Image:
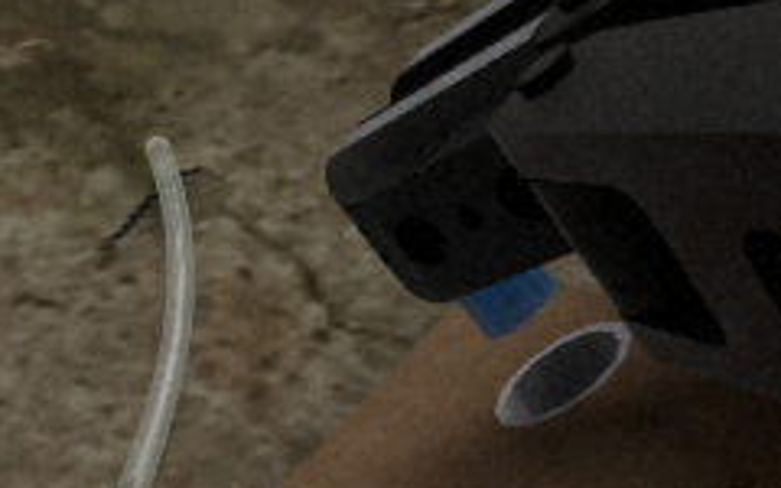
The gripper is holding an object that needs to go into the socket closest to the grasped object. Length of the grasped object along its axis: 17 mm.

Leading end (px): [522, 310]
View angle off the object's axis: 74°
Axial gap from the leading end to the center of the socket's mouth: 9.3 mm
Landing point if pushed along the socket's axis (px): [557, 365]
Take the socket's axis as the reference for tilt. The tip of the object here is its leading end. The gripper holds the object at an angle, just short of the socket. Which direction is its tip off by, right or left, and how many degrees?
Right, 6 degrees
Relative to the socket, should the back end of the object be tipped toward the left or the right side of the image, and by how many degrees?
Toward the right side, 6 degrees
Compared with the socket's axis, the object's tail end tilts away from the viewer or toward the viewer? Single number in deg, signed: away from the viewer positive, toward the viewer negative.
5
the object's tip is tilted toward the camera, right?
yes
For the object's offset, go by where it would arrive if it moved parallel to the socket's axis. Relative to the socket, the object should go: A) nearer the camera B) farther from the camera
A
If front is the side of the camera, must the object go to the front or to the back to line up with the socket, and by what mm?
To the front, 3.0 mm.
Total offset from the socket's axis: 3.0 mm
